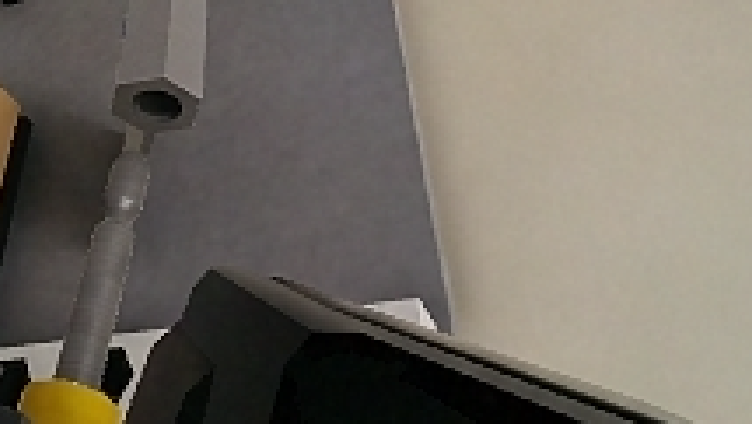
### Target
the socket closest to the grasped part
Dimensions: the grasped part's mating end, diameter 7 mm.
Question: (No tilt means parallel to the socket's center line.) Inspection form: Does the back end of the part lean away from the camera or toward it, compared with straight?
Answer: The back end leans 4° toward the camera.
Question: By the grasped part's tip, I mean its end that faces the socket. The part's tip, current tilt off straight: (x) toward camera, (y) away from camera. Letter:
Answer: y
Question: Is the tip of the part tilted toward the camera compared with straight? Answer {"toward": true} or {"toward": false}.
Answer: {"toward": false}
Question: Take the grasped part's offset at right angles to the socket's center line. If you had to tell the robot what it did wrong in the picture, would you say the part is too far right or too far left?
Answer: I'd say it's too far left.
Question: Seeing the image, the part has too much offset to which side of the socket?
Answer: The left
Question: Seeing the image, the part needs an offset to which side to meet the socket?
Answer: The right
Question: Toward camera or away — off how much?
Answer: 2.7 mm away from the camera.
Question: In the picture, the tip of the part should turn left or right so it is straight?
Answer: left
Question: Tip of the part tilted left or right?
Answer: Right
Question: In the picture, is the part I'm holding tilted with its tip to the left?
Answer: No
